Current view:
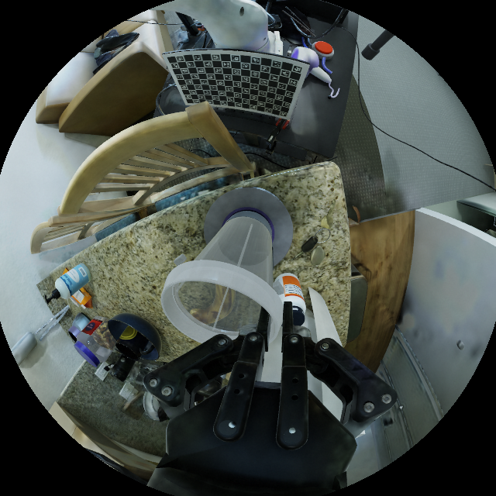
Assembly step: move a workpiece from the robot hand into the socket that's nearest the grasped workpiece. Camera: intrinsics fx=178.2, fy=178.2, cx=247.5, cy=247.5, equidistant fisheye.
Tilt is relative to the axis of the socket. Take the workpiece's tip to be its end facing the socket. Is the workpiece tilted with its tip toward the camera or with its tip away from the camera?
It's tilted 10° with its tip toward the camera.

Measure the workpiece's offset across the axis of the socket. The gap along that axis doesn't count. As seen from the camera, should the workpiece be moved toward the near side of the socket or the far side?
far

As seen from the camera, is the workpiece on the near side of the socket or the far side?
near
